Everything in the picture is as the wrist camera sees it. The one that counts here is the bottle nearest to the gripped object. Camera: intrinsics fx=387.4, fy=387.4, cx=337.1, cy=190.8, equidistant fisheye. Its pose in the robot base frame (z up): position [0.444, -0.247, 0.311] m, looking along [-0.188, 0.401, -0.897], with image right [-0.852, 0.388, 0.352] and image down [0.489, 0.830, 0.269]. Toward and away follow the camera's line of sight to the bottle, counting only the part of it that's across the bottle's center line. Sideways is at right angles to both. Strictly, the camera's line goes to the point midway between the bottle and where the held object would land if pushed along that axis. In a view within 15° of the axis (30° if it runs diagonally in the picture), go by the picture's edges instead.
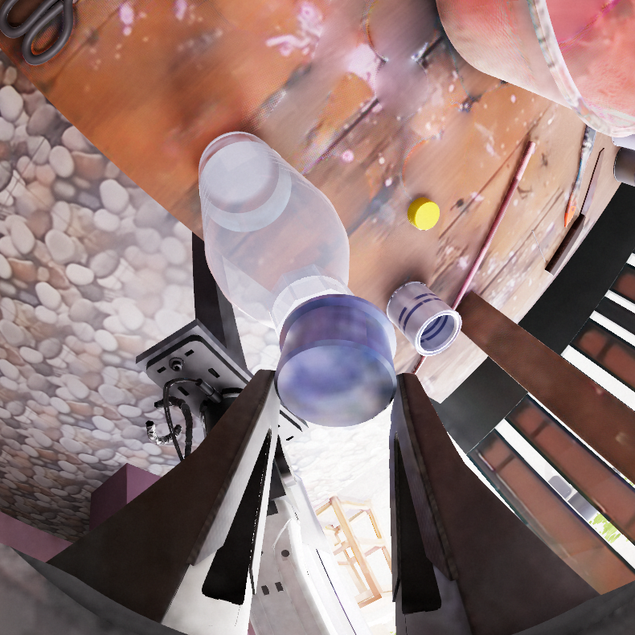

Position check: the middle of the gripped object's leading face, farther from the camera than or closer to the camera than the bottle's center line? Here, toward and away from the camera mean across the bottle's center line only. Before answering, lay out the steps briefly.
Leading end at (337, 343), bottle at (321, 328)
Gap along the axis ≈ 7.3 mm
Pushed straight on, it lands at (329, 329)
Its miss has a component of 4.2 px farther from the camera
Scale that way ≈ 2.51 px/mm
Offset = 4.2 / 2.51 = 1.7 mm
Final answer: Farther
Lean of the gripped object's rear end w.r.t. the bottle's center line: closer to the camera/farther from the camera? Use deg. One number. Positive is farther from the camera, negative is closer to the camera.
-12
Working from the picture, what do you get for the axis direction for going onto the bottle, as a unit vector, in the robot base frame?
[0.00, 0.00, -1.00]
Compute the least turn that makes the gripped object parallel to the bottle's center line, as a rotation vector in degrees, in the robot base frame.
[-12, -19, 0]
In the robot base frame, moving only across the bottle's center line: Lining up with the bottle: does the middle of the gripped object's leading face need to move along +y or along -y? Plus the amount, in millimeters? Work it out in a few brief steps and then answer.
Move right ≈ -1.9 mm, along [-1.00, 0.03, 0.00]
Move farther from the camera ≈ -1.7 mm, along [0.03, 1.00, 0.00]
y: -1.9 × 0.03 + -1.7 × 1.0 = -1.8 mm
Final answer: -y, 1.8 mm
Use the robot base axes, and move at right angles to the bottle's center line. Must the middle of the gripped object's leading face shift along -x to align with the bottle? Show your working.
Move right ≈ -1.9 mm, along [-1.00, 0.03, 0.00]
Move farther from the camera ≈ -1.7 mm, along [0.03, 1.00, 0.00]
x: -1.9 × -1.0 + -1.7 × 0.03 = 1.8 mm
Final answer: No
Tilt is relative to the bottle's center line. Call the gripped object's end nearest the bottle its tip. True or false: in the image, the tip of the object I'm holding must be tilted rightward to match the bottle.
False
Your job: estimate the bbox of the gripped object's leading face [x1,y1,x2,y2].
[280, 293, 395, 385]
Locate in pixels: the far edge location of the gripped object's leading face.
(357, 383)
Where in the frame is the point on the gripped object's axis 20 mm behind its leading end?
(335, 390)
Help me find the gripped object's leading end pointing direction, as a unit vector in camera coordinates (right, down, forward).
[0.03, -0.23, 0.97]
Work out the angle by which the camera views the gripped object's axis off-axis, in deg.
36°
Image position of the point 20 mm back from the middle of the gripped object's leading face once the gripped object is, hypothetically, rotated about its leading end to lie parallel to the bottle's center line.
(366, 389)
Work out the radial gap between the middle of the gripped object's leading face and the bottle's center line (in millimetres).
2.5 mm
